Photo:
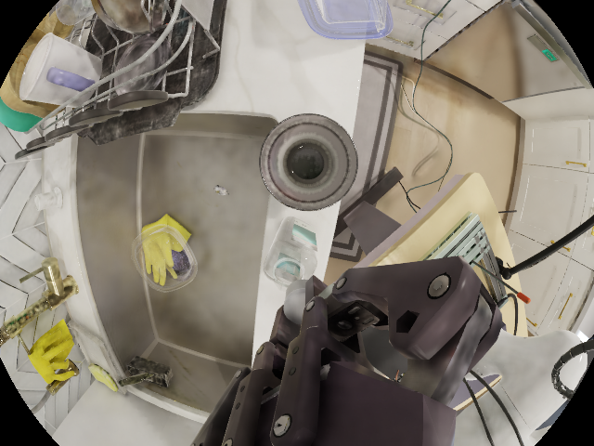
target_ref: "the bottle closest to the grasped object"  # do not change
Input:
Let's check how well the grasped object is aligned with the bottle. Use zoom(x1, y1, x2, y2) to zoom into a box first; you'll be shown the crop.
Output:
zoom(250, 250, 350, 350)
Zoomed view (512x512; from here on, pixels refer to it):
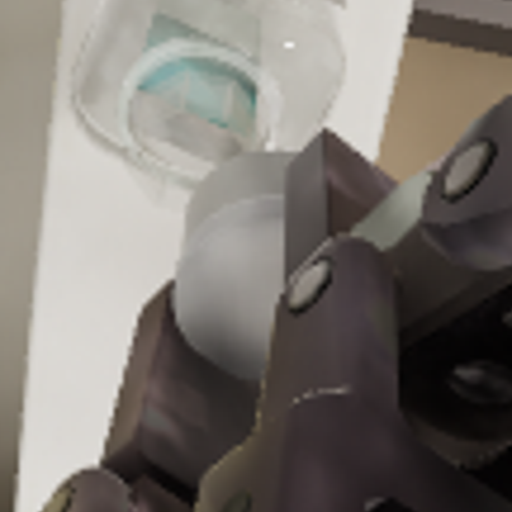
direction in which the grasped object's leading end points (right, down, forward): [0.02, -0.18, 0.98]
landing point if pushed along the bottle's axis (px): (274, 193)
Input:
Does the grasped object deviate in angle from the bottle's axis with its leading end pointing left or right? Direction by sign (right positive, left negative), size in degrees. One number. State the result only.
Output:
-1
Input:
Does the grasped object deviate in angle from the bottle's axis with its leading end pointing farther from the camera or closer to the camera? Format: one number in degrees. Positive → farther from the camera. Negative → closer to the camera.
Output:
4
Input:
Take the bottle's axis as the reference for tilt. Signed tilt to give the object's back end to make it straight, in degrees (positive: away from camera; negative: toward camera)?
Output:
+4°
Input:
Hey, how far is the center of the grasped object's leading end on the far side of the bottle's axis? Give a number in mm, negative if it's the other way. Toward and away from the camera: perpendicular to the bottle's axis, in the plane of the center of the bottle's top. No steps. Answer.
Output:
3.7
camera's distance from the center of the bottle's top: 15.6 cm
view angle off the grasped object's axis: 29°
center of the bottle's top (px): (191, 162)
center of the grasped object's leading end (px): (273, 228)
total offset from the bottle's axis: 12.1 mm
